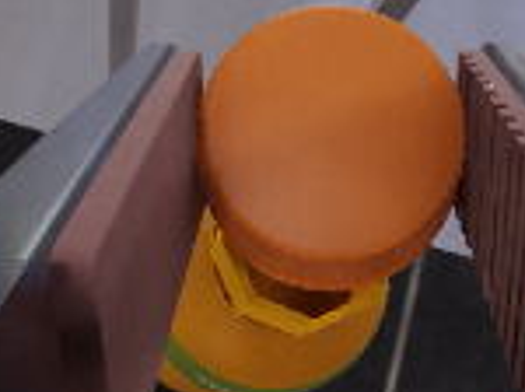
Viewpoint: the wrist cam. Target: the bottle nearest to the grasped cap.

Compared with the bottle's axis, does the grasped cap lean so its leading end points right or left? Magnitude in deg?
13.0° right
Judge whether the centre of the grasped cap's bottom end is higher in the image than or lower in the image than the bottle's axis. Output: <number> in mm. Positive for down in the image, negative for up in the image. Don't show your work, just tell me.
-6.1
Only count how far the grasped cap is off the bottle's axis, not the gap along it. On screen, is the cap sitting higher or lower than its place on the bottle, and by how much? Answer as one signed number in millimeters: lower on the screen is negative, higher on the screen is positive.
+6.1 mm
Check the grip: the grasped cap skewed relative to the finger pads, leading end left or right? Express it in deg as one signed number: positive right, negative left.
+0.5
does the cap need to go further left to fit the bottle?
no
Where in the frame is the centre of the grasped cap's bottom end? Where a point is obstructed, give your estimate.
(330, 165)
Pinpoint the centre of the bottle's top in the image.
(313, 237)
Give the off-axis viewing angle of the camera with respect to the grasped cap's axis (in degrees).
14.2
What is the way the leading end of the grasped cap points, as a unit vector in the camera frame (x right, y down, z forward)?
[0.02, 0.22, 0.98]
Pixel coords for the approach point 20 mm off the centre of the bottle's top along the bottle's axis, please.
(347, 209)
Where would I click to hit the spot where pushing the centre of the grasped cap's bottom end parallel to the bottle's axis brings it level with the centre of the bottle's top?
(302, 195)
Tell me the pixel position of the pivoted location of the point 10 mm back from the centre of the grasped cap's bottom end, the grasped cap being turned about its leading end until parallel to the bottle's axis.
(350, 144)
